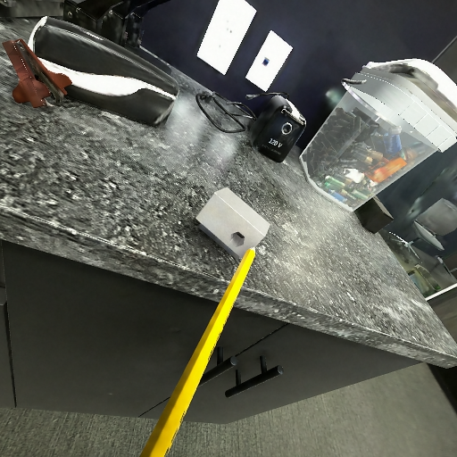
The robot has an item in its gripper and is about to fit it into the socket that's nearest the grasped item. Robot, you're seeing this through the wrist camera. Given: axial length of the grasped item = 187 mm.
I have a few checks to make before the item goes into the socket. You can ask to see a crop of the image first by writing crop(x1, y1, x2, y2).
crop(210, 190, 310, 290)
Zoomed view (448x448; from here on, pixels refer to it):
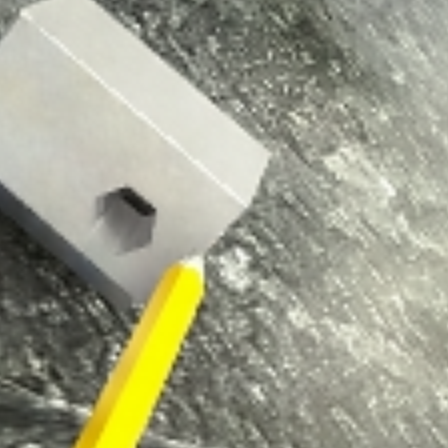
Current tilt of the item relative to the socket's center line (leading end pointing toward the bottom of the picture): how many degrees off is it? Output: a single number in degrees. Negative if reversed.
-9
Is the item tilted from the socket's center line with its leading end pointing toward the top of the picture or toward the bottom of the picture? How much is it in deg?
9 degrees up
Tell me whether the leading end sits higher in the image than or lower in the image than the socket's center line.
lower
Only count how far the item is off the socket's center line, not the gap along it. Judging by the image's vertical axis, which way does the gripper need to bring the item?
Up
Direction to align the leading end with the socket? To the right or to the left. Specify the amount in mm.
14.6 mm left
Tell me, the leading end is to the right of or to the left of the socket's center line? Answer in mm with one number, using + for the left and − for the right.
-14.6
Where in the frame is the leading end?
[198, 253]
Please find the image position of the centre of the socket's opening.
[121, 221]
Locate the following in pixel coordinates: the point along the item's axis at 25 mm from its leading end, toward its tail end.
[162, 328]
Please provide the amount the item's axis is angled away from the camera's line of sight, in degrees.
32
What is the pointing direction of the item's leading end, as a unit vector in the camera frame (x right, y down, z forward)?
[0.32, -0.41, 0.85]
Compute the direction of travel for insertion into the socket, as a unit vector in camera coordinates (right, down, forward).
[0.27, -0.28, 0.92]
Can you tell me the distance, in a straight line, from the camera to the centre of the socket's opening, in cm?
19.3 cm
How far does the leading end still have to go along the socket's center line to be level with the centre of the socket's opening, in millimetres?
2.0 mm
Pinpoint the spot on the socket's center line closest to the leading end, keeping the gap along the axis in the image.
[119, 225]
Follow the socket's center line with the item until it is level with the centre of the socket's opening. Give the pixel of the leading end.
[200, 249]
